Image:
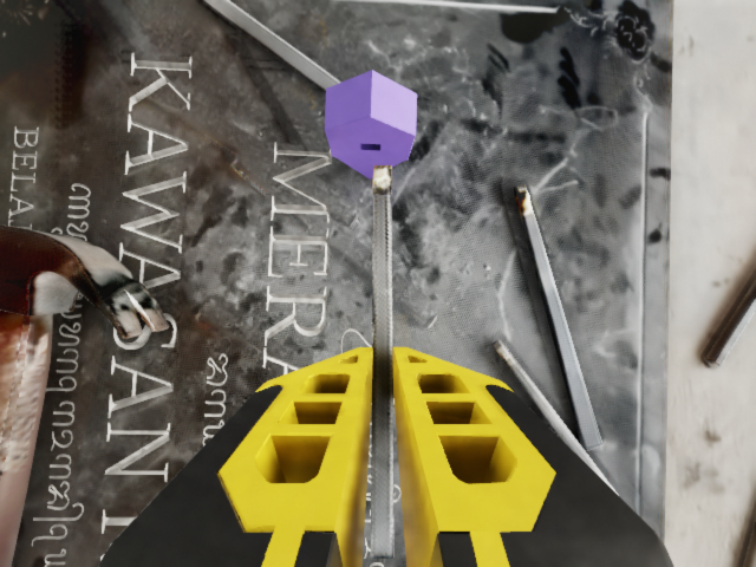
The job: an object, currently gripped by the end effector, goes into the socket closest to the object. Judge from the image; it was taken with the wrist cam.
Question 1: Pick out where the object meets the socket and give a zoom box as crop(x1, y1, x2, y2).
crop(260, 40, 500, 280)
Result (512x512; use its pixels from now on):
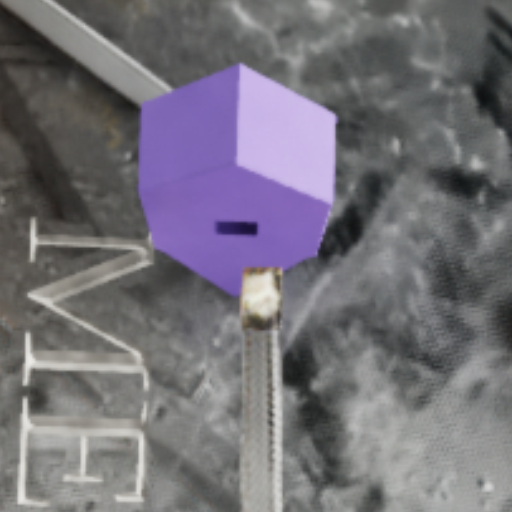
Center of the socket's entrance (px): (235, 228)
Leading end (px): (262, 268)
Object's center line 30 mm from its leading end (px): (262, 443)
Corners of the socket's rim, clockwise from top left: (213, 220), (258, 222), (257, 236), (214, 233)
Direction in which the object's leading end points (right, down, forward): [0.00, -1.00, 0.04]
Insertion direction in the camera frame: [0.03, -1.00, 0.01]
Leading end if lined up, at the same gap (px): (233, 305)
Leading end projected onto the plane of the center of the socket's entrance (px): (265, 177)

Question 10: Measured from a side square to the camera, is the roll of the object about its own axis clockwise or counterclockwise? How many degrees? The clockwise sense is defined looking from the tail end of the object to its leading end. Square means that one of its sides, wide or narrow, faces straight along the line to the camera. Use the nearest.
Unclear from this view: somewhere between 25.0° clockwise and 4.0° counterclockwise. A closer look or another angle would help.

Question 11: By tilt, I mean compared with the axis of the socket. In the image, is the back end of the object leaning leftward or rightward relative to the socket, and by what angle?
Rightward, 1.7°

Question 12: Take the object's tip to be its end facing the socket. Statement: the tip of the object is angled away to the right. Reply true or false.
false

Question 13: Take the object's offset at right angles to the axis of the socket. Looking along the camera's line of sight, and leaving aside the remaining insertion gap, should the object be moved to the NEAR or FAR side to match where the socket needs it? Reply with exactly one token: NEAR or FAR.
FAR

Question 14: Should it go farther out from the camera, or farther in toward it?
Farther out from the camera, 17.2 mm.

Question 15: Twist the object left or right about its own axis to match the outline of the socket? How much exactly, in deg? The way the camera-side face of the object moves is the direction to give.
Hard to tell from this view: probably between 20.0° left and 8.0° right. A closer look or another angle would help.

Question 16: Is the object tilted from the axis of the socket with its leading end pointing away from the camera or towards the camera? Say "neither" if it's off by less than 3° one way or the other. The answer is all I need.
neither

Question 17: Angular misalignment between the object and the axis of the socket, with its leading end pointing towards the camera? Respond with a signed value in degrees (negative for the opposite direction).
-1.3
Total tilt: 2.2°
